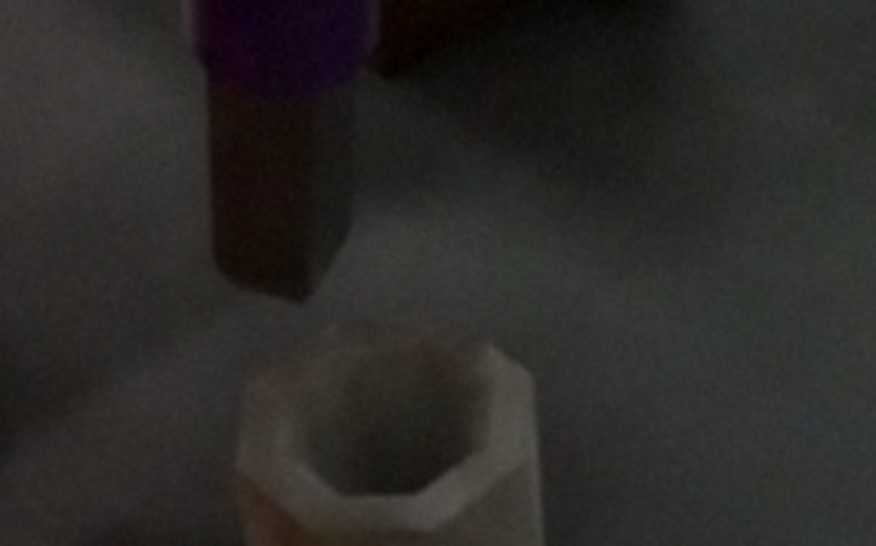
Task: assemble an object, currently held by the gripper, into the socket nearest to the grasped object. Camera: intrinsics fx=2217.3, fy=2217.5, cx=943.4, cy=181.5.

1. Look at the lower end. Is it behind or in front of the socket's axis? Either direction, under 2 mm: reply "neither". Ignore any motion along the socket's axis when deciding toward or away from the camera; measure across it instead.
behind
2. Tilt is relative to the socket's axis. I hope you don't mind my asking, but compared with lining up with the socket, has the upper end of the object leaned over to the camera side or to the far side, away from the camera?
Camera side
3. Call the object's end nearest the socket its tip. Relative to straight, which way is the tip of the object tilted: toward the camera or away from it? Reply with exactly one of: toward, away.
away
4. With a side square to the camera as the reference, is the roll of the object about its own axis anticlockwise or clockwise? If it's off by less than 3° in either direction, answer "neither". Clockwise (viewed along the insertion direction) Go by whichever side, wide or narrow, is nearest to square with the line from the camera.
clockwise
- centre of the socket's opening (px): (386, 419)
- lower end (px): (284, 272)
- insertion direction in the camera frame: [-0.08, 0.74, 0.67]
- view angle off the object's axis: 42.5°
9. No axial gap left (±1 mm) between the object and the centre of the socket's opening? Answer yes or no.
no
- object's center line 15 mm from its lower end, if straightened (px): (259, 126)
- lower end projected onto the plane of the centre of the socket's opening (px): (296, 342)
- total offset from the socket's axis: 11.4 mm
